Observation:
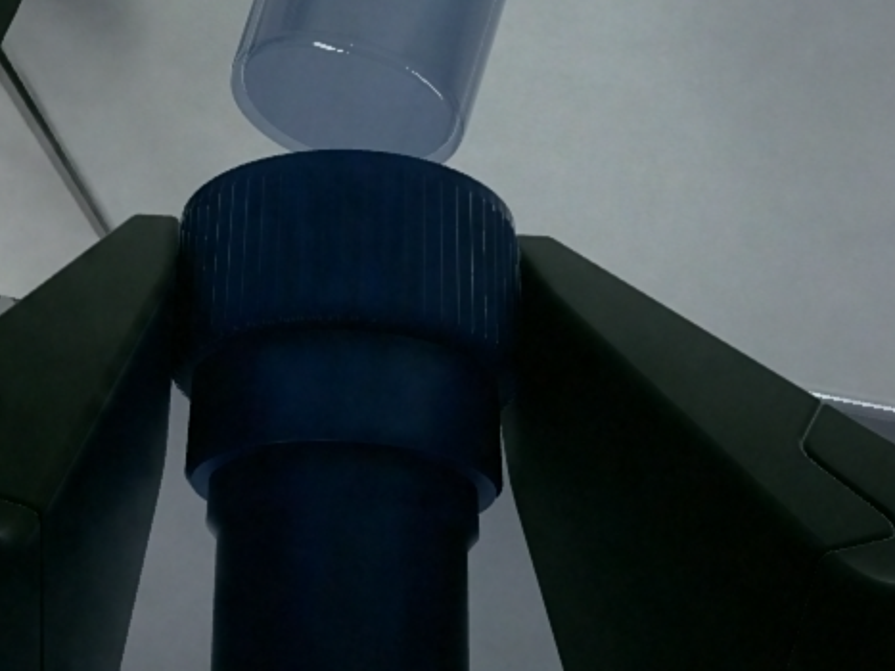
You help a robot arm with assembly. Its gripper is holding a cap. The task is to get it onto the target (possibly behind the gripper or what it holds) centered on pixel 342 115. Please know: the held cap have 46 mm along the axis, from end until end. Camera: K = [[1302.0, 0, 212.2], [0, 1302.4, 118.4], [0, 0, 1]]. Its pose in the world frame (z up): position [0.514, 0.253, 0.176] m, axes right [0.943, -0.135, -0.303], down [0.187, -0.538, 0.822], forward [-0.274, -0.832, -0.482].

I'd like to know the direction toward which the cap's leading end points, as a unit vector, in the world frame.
[-0.24, 0.00, -0.97]
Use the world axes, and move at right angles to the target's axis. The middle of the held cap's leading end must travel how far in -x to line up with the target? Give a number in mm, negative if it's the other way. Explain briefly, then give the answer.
Move right ≈ -3.1 mm, along [0.98, -0.19, 0.00]
Move away from the camera ≈ -4.6 mm, along [-0.19, -0.98, 0.00]
x: -3.1 × 0.98 + -4.6 × -0.19 = -2.2 mm
Answer: 2.2
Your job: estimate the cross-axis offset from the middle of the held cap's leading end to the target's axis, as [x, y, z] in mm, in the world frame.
[-2.1, 5.1, 0.0]
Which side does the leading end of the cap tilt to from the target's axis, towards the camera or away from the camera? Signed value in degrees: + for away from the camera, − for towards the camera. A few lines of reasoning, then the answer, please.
If it were straight, the cap would be seen about 64° from end-on
It's seen about 62° from end-on
Its back end leans 64 - 62 = 2° towards the camera, so its leading end points away from the camera
Answer: 2
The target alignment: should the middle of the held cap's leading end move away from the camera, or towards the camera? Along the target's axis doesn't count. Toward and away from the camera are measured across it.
Towards
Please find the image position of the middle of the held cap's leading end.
(345, 231)
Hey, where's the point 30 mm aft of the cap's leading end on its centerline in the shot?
(339, 602)
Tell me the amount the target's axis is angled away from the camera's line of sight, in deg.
59°
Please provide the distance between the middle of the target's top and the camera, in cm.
11.0 cm
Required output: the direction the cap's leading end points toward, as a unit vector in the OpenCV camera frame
[0.07, -0.84, 0.53]
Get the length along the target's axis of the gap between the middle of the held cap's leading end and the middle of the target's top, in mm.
8.1 mm
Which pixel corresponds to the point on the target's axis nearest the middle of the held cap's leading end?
(317, 197)
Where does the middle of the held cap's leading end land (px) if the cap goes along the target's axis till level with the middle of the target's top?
(369, 151)
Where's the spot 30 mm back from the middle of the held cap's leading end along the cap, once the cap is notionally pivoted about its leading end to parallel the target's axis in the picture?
(241, 586)
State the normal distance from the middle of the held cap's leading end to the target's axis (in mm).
5.5 mm
